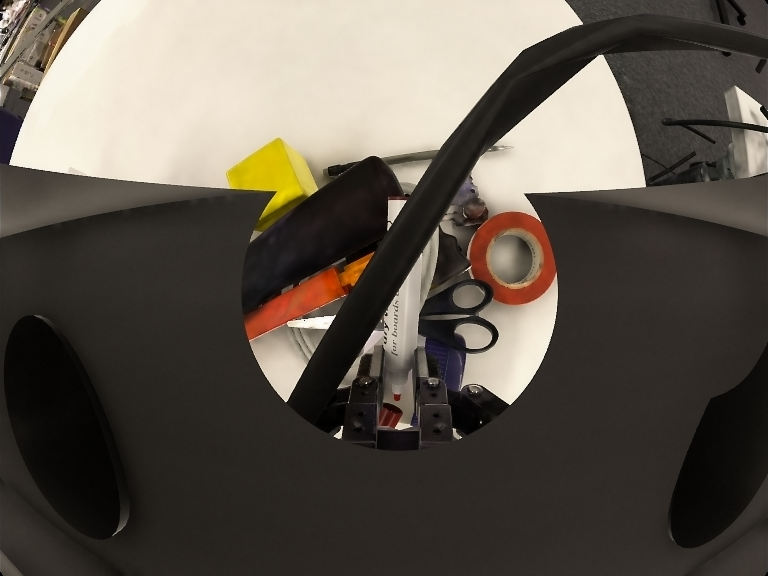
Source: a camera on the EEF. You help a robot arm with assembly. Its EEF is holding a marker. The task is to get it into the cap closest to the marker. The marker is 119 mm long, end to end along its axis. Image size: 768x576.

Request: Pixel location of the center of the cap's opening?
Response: (392, 408)

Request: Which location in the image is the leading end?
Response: (396, 400)

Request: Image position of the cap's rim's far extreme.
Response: (393, 405)

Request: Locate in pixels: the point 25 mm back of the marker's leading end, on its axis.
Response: (399, 364)

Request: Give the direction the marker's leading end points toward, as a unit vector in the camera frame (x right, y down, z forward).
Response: [-0.03, 0.97, 0.23]

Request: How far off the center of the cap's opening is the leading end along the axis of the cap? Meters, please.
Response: 0.0065 m

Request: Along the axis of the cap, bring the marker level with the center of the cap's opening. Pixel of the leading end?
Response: (392, 409)

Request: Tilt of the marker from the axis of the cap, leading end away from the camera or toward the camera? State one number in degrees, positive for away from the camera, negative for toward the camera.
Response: 18

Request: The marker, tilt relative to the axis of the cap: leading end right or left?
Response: right

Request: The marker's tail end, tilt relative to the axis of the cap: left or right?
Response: left
